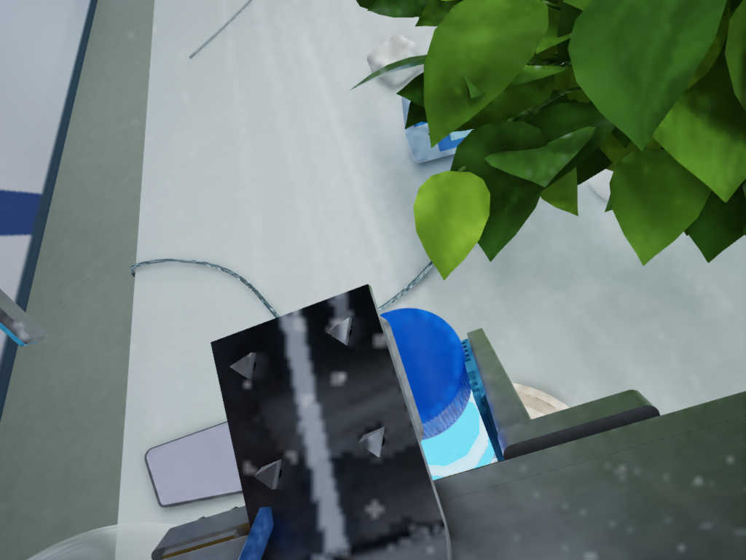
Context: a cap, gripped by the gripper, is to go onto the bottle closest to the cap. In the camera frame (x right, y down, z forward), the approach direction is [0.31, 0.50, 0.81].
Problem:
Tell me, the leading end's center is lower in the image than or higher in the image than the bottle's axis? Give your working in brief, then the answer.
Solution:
Leading end at (414, 382), bottle at (436, 420)
Gap along the axis ≈ 20.9 mm
Pushed straight on, it lands at (427, 399)
Its miss has a component of 21.5 px toward the top of the picture
Scale that way ≈ 2.58 px/mm
Offset = 21.5 / 2.58 = 8.3 mm
Answer: Higher
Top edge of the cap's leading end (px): (412, 331)
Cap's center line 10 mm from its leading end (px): (408, 373)
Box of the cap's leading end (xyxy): [361, 331, 472, 441]
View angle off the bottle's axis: 18 degrees
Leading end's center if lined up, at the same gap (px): (423, 405)
